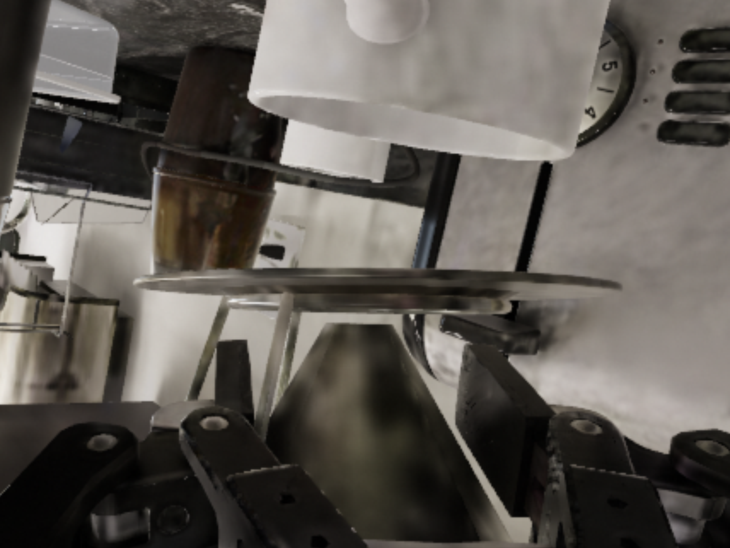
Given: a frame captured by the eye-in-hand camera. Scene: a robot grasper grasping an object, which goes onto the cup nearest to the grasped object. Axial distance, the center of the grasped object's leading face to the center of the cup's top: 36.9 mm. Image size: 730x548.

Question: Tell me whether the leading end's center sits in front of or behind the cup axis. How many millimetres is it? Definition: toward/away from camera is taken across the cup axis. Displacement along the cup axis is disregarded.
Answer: Can't tell exactly from this view: probably between 31.0 mm in front and 15.0 mm in front. A closer look or another angle would help.
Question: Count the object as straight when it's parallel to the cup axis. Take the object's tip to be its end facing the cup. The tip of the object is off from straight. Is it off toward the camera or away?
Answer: away
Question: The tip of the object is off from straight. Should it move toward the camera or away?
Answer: toward
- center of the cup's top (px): (403, 130)
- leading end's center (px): (364, 285)
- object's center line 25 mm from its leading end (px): (363, 400)
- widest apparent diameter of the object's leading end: 487 px
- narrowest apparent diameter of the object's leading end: 27 px
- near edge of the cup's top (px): (408, 108)
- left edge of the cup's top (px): (249, 103)
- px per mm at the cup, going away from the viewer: 0.5
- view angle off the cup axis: 83.7 degrees
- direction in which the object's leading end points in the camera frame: [0.02, -1.00, 0.07]
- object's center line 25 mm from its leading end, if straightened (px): (341, 393)
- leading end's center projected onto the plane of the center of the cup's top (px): (400, 117)
